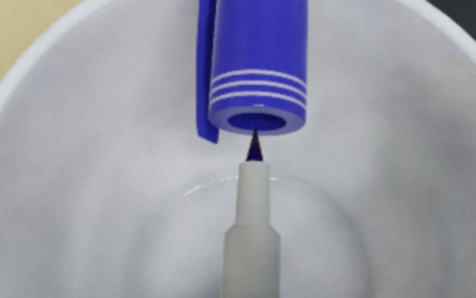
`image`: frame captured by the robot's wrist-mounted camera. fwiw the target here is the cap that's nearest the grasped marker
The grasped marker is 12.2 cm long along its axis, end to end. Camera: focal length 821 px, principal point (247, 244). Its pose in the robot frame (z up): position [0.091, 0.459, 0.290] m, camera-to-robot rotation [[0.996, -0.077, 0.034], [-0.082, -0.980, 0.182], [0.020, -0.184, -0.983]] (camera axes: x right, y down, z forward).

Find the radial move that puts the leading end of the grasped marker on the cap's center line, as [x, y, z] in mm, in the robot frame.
[0.3, 0.0, -3.0]
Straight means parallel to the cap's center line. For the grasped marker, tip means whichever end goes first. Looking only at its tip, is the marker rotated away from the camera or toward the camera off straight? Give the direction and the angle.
Away from the camera, 5°
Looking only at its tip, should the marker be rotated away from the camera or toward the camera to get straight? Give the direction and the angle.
Toward the camera, 5°
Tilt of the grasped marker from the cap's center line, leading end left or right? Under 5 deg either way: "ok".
ok
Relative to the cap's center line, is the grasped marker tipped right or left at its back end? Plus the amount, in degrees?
Right, 1 deg
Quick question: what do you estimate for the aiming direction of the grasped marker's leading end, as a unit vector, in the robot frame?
[0.11, 0.99, -0.07]
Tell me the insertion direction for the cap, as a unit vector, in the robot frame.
[0.13, 0.99, 0.02]
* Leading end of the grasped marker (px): (255, 124)
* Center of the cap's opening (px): (257, 122)
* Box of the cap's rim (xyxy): [227, 112, 286, 130]
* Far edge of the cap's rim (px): (256, 130)
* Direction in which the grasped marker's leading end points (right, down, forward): [0.03, -0.97, 0.25]
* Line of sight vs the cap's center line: 72 deg
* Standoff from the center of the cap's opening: 1.5 mm
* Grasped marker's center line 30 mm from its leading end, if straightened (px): (248, 288)
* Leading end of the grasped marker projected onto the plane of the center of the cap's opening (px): (256, 116)
